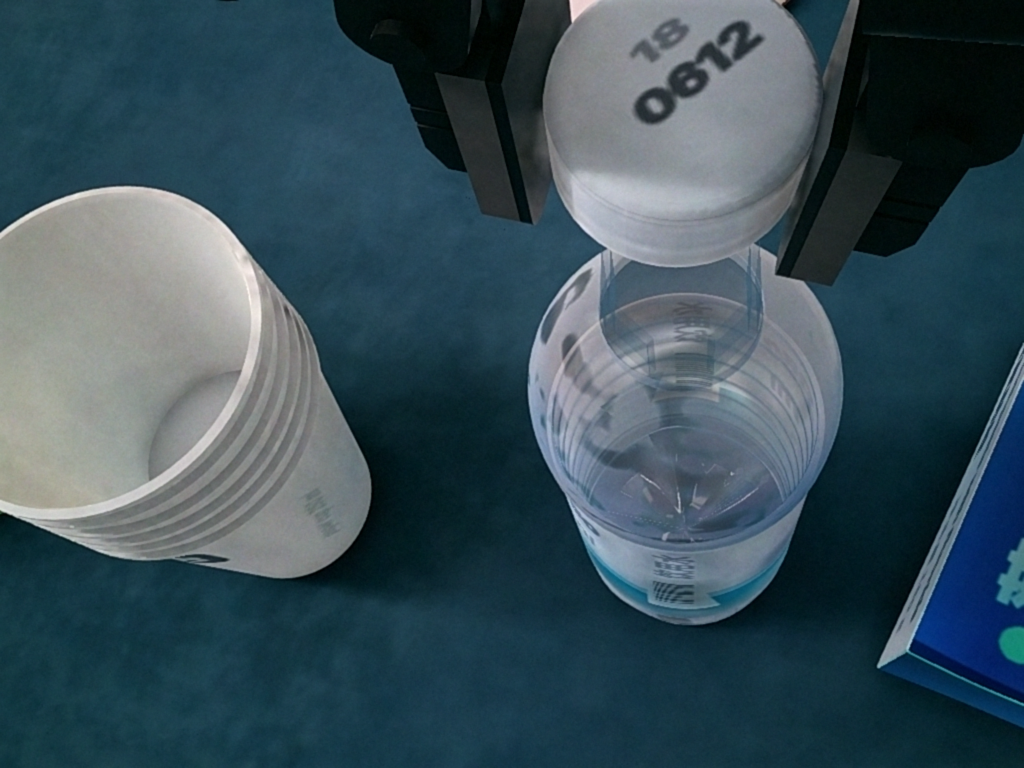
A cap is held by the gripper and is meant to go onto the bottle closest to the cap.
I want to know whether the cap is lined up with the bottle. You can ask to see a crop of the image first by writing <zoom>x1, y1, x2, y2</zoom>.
<zoom>430, 0, 890, 460</zoom>
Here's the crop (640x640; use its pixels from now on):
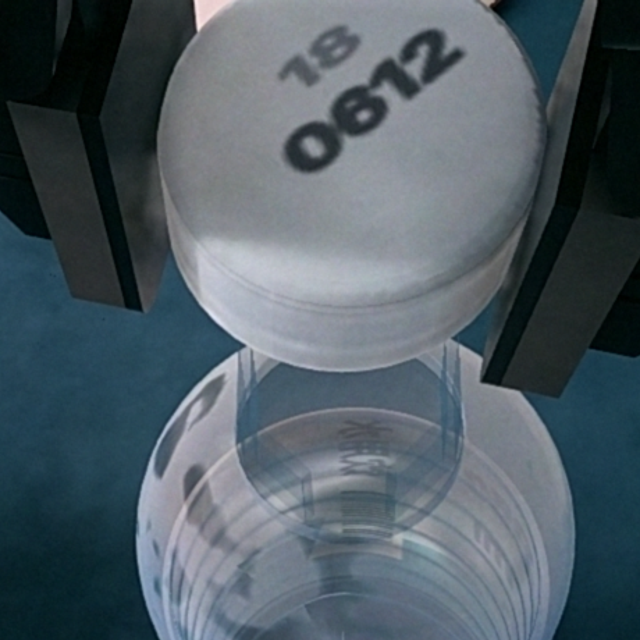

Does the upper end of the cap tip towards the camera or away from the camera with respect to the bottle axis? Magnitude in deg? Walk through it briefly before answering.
Lower end at (342, 214)
10 mm back along its center line: (347, 159)
If it were straight, that would be at (340, 146)
The difference has a component of 12.5 px towards the camera
At about 10.26 px/mm, that's 12.5 / 10.26 = 1.2 mm
Its upper end leans asin(1.2 / 10) = 7° that way, so its lower end points away from the camera
Answer: 7° towards

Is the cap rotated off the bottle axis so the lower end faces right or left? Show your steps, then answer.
Lower end at (342, 214)
10 mm back along its center line: (347, 159)
If it were straight, that would be at (340, 146)
The difference has a component of 6.7 px right
At about 12.36 px/mm, that's 6.7 / 12.36 = 0.5 mm
Its upper end leans asin(0.5 / 10) = 3° that way, so its lower end points left
Answer: Left

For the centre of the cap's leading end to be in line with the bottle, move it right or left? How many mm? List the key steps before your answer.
Lower end at (342, 214), bottle at (347, 377)
Gap along the axis ≈ 30.8 mm
Pushed straight on, it lands at (346, 374)
Its miss has a component of 1.1 px left
Scale that way ≈ 9.51 px/mm
Offset = 1.1 / 9.51 = 0.1 mm
Answer: 0.1 mm right
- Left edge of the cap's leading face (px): (169, 219)
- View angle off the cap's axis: 26°
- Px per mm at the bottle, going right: 9.5
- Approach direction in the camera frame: [0.15, 0.37, 0.92]
